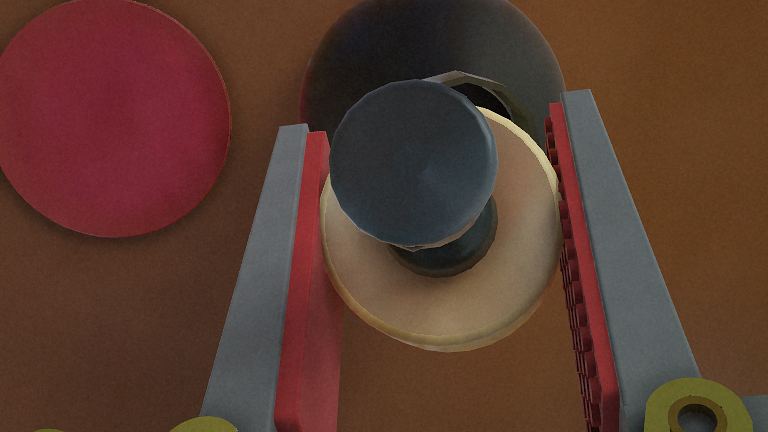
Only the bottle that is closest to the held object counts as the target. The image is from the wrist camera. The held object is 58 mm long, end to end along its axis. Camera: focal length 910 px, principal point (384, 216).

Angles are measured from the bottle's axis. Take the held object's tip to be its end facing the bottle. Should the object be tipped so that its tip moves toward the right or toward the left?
Its tip should move toward the left.

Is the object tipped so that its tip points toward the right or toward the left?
Its tip points toward the right.

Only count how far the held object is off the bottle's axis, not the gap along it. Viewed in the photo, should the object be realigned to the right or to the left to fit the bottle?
Right

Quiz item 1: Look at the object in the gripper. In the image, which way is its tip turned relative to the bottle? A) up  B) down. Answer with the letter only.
B

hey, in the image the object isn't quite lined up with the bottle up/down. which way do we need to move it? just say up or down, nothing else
up
